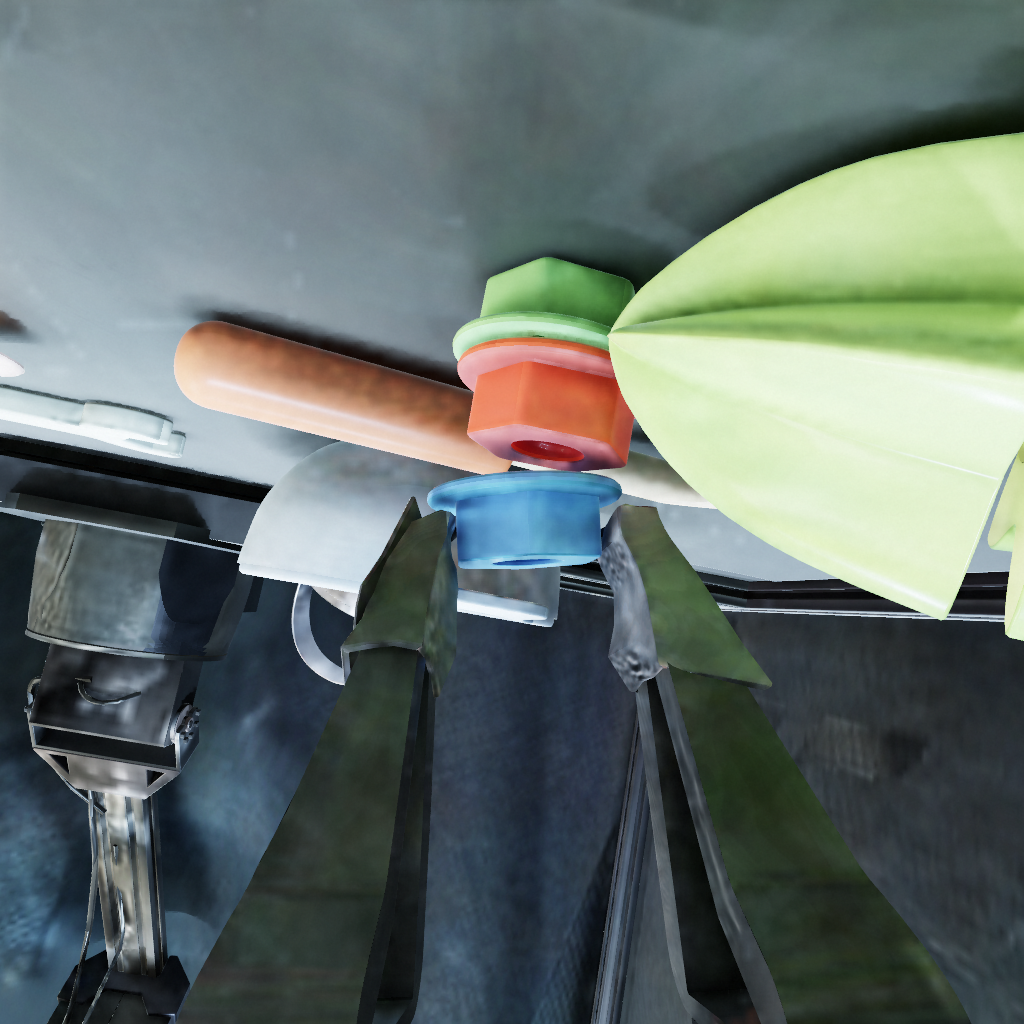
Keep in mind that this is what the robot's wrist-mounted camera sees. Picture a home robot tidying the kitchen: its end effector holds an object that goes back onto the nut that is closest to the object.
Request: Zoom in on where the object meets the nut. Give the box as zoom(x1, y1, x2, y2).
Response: zoom(350, 320, 720, 690)
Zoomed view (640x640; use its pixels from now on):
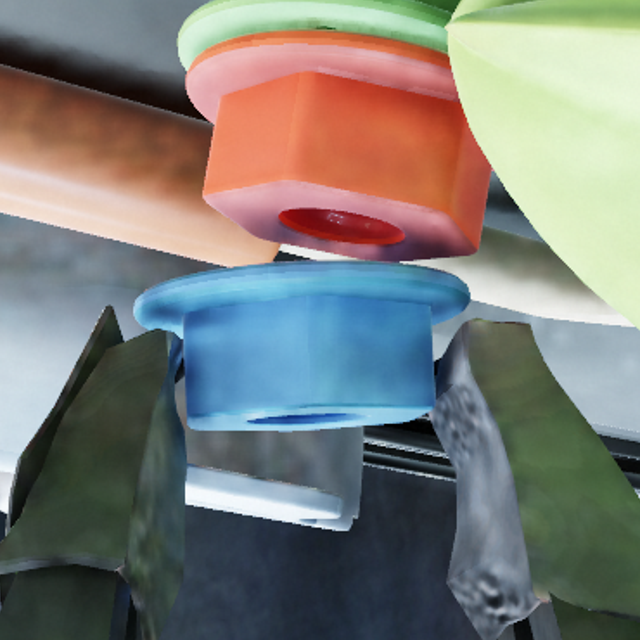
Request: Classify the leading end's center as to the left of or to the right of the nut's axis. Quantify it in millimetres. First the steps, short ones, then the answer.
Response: Leading end at [301, 294], nut at [341, 228]
Gap along the axis ≈ 5.2 mm
Pushed straight on, it lands at [309, 245]
Its miss has a component of 29.1 px to the left
Scale that way ≈ 9.96 px/mm
Offset = 29.1 / 9.96 = 2.9 mm
Answer: 2.9 mm left
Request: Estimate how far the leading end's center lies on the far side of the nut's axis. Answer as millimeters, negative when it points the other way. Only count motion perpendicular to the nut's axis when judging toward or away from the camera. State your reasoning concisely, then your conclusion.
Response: Leading end at [301, 294], nut at [341, 228]
Gap along the axis ≈ 5.2 mm
Pushed straight on, it lands at [309, 245]
Its miss has a component of 22.0 px further from the camera
Scale that way ≈ 2.34 px/mm
Offset = 22.0 / 2.34 = 9.4 mm
Answer: 9.4
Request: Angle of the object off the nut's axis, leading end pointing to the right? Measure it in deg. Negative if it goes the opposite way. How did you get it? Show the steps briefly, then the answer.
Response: Leading end at [301, 294]
10 mm back along its center line: [305, 390]
If it were straight, that would be at [284, 388]
The difference has a component of 20.4 px to the right
At about 9.77 px/mm, that's 20.4 / 9.77 = 2.1 mm
Its tail end leans asin(2.1 / 10) = 12° that way, so its leading end points to the left
Answer: -12
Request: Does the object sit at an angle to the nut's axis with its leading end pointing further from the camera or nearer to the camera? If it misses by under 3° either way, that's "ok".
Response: ok
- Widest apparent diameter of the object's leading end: 336 px
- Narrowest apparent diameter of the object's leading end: 66 px
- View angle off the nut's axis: 76°
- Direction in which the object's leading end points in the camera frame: [-0.04, -0.99, 0.16]
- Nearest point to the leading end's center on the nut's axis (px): [333, 281]
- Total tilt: 12°
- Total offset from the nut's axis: 9.9 mm
